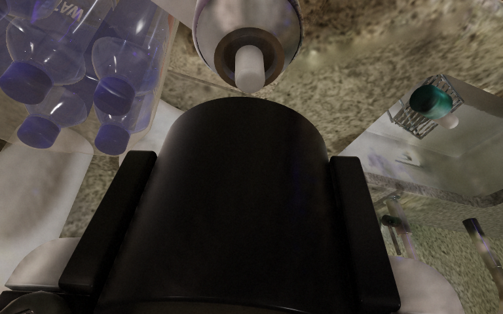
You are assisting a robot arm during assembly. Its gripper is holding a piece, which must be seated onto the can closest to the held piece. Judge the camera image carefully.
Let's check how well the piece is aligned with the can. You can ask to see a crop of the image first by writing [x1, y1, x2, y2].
[100, 24, 390, 314]
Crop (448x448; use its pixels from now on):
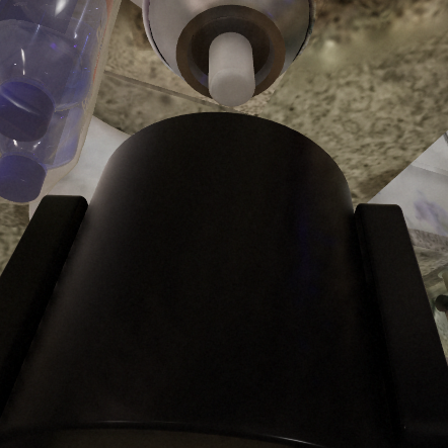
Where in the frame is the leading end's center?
(224, 215)
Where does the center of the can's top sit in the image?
(231, 90)
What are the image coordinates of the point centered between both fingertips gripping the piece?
(223, 224)
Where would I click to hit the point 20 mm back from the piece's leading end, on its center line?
(215, 299)
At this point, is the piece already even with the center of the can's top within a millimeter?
no
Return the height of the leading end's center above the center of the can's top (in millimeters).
36.1
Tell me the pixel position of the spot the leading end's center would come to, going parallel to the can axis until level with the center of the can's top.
(223, 101)
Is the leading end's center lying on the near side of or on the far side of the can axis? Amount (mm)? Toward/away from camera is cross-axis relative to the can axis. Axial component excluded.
3.4 mm to the far side
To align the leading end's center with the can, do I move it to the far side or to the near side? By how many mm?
3.4 mm to the near side
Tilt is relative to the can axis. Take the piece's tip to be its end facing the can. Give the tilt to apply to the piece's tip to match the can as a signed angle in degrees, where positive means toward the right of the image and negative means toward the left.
-5°
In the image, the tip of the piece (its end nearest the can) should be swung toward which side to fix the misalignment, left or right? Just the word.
left
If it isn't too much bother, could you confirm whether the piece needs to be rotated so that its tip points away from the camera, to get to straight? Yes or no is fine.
No
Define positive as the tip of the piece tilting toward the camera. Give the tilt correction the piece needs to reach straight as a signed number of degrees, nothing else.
7
